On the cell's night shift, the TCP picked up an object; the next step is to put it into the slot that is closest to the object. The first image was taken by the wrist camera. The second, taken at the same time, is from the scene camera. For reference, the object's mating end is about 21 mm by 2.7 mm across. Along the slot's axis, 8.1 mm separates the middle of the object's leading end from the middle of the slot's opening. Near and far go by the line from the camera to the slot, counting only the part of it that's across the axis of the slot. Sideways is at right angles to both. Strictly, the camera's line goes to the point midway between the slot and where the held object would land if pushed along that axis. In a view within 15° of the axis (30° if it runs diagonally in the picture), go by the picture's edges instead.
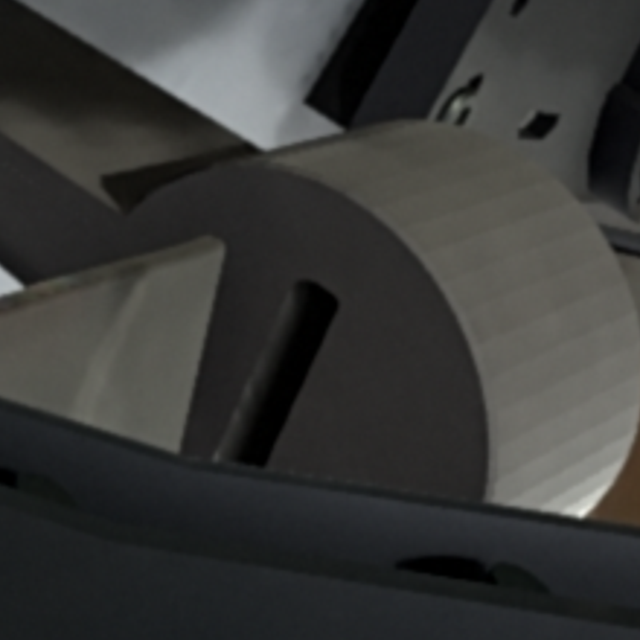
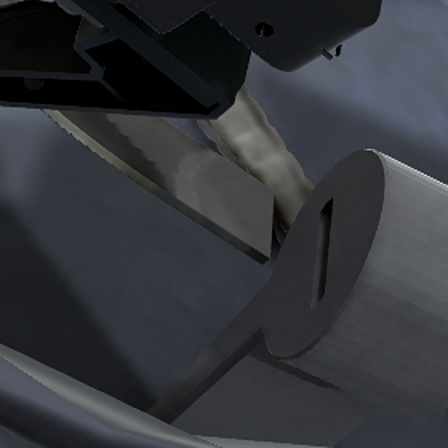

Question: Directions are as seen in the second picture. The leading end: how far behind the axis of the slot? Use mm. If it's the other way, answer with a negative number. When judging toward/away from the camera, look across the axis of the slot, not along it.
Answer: 4.9

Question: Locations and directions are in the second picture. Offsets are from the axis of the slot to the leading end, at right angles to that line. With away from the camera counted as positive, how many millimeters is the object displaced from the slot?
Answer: 4.9 mm

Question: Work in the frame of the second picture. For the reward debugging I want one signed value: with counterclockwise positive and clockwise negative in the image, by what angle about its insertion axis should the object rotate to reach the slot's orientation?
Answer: -13.0°

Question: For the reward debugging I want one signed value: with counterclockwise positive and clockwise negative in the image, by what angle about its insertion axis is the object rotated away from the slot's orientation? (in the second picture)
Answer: 13.0°

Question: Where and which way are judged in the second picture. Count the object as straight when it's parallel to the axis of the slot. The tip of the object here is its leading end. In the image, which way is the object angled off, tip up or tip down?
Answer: Tip down

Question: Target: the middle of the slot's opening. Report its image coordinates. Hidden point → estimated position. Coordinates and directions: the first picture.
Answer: (266, 402)

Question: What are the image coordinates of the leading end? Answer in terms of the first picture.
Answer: (189, 363)

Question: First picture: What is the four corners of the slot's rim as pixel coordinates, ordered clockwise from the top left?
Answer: (298, 269), (342, 300), (235, 531), (194, 499)

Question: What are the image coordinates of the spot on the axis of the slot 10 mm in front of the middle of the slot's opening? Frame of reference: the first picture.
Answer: (195, 432)

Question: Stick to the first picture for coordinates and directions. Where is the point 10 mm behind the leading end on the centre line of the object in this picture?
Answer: (120, 391)

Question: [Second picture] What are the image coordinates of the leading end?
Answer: (271, 228)

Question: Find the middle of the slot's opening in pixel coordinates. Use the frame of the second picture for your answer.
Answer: (322, 252)

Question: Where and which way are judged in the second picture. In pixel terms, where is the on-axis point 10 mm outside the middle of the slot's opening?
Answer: (271, 228)

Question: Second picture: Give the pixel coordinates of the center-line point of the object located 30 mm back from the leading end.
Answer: (120, 143)

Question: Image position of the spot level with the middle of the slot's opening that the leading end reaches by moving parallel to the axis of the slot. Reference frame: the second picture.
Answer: (312, 248)

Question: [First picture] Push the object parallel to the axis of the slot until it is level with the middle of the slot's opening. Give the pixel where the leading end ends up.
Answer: (247, 341)

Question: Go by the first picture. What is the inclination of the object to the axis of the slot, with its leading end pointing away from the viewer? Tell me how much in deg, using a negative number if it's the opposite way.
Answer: 3.9

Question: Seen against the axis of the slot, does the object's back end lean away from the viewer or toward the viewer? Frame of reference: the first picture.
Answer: Toward
